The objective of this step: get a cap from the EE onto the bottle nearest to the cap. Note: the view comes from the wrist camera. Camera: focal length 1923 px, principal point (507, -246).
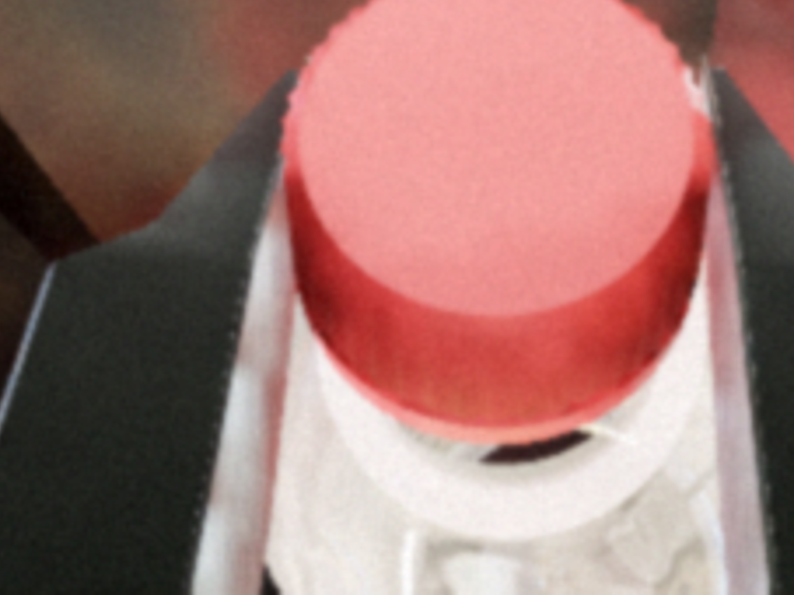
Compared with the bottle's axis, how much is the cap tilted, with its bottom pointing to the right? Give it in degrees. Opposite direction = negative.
-3

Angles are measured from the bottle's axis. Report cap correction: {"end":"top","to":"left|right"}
{"end":"top","to":"left"}

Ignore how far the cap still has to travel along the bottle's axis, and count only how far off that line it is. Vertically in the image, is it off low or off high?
High

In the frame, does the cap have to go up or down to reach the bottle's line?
It has to go down in the frame.

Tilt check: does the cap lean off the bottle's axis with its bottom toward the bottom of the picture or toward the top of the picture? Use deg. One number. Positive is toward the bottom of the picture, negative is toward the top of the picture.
12
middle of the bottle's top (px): (509, 326)
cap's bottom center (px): (496, 246)
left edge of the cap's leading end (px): (295, 243)
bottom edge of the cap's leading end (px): (495, 445)
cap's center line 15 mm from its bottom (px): (496, 147)
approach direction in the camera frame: [0.05, 0.49, 0.87]
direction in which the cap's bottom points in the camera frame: [0.00, 0.65, 0.76]
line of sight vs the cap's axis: 27 degrees
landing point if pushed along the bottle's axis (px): (507, 299)
